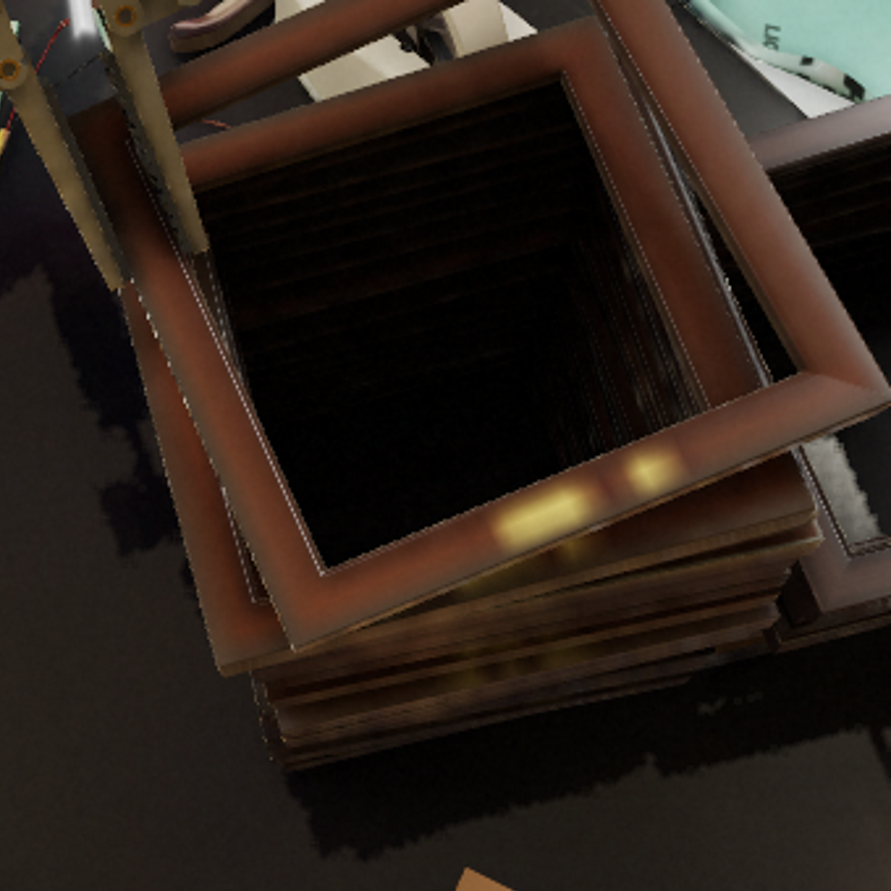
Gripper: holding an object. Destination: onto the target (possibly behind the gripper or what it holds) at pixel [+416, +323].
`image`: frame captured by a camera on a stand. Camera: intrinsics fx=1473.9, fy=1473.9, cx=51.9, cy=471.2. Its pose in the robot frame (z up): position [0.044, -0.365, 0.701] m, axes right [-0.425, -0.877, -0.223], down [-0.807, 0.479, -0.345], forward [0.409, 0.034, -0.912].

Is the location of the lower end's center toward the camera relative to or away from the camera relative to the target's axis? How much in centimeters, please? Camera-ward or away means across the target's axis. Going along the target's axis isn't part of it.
0.8 cm away
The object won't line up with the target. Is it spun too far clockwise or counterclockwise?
It's spun 7.8° too far counterclockwise.
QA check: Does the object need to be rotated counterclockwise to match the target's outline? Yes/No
No
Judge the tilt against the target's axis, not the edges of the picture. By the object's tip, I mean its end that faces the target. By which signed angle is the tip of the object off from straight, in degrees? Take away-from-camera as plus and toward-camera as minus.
+7.6°
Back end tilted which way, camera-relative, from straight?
Toward the camera.
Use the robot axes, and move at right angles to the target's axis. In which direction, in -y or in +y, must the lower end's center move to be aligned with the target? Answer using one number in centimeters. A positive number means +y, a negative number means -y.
1.1
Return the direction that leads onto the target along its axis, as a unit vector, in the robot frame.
[0.00, 0.00, -1.00]
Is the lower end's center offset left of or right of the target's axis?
Right
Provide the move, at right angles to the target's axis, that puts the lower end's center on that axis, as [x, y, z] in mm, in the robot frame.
[-2.1, 11.4, 0.0]
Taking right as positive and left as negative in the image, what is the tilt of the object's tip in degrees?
-3.3°
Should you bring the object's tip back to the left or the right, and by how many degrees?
The right, 3.3°
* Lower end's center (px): (446, 265)
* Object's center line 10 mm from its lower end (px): (448, 254)
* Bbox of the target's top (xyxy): [87, 11, 819, 668]
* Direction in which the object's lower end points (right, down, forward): [0.18, 0.22, 0.96]
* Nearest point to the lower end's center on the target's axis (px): (416, 289)
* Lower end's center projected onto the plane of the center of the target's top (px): (444, 300)
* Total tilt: 8.3°
